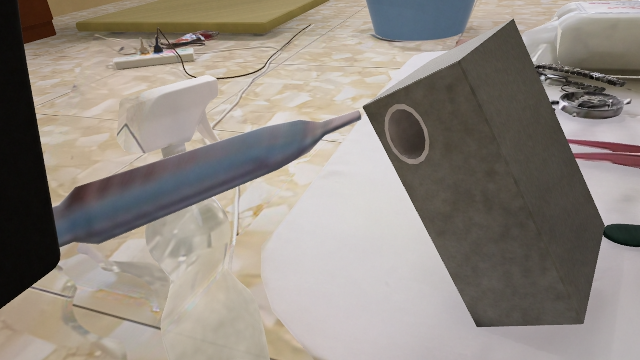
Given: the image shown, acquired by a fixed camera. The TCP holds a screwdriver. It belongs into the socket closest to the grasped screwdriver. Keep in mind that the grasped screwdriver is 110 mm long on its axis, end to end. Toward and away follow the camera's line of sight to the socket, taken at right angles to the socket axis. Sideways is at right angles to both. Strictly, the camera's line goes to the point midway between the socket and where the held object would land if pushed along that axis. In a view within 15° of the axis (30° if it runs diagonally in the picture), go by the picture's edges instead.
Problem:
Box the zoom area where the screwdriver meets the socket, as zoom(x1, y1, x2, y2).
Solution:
zoom(230, 0, 480, 250)
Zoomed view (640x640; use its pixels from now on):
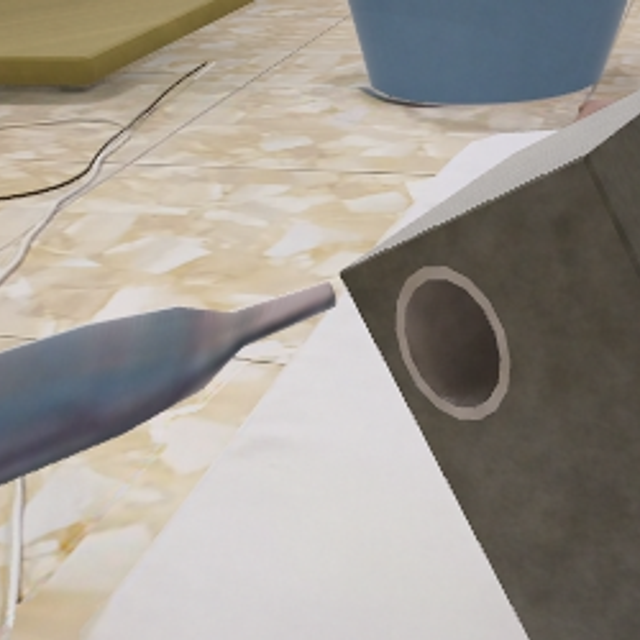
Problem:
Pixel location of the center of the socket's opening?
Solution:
[451, 344]
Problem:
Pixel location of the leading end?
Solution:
[331, 294]
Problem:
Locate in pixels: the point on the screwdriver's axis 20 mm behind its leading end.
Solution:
[197, 342]
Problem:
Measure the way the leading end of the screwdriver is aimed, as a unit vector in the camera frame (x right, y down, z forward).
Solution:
[0.68, -0.32, 0.66]
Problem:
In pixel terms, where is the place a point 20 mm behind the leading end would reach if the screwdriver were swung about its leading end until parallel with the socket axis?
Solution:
[224, 368]
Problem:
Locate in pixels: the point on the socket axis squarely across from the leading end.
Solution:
[405, 386]
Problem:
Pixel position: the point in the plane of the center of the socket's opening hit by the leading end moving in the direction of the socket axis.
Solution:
[382, 258]
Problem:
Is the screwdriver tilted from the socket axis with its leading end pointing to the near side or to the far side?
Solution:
near side
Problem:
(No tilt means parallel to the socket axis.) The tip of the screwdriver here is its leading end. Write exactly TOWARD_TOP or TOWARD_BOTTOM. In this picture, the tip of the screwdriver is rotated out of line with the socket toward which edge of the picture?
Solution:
TOWARD_BOTTOM
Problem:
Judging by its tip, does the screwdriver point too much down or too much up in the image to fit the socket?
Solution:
down
